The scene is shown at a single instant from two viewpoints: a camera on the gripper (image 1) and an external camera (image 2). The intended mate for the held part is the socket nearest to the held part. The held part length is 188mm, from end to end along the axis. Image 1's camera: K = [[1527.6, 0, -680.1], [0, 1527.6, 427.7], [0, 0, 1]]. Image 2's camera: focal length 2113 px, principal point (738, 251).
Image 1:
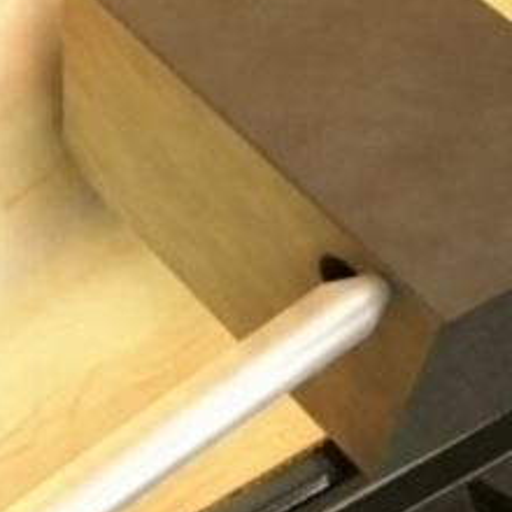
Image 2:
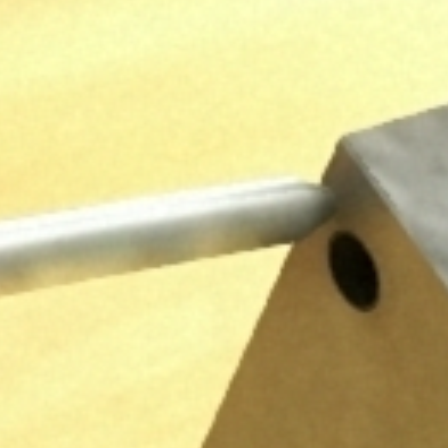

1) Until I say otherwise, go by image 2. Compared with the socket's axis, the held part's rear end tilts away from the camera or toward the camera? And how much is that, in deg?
4° toward
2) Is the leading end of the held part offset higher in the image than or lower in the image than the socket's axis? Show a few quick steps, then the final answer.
Leading end at (327, 203), socket at (353, 271)
Gap along the axis ≈ 0.4 mm
Pushed straight in, it lands at (330, 202)
Its miss has a component of 72.8 px up in the image
Scale that way ≈ 10.6 px/mm
Offset = 72.8 / 10.6 = 6.9 mm
Answer: higher
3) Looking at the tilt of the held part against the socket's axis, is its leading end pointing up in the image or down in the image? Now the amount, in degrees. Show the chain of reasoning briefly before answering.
Leading end at (327, 203)
30 mm back along its center line: (31, 247)
If it were straight, that would be at (33, 298)
The difference has a component of 48.8 px up in the image
At about 11.89 px/mm, that's 48.8 / 11.89 = 4.1 mm
Its rear end leans asin(4.1 / 30) = 8° that way, so its leading end points down in the image
Answer: 8° down
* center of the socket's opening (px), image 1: (347, 287)
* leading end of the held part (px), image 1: (378, 285)
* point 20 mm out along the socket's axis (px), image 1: (167, 389)
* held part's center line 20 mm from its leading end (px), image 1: (211, 402)
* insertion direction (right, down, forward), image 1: [0.84, -0.52, -0.16]
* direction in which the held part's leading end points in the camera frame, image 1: [0.82, -0.58, -0.02]
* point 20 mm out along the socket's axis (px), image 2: (167, 337)
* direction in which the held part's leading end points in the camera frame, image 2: [0.68, -0.14, 0.72]
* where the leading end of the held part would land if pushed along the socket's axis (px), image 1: (382, 283)
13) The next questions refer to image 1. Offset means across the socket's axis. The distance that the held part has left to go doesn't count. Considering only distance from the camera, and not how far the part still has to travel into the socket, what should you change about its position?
Move it farther from the camera
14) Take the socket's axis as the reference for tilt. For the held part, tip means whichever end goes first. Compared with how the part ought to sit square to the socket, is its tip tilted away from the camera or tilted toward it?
Away from the camera
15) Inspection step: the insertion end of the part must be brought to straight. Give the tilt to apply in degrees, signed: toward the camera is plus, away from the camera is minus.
7°
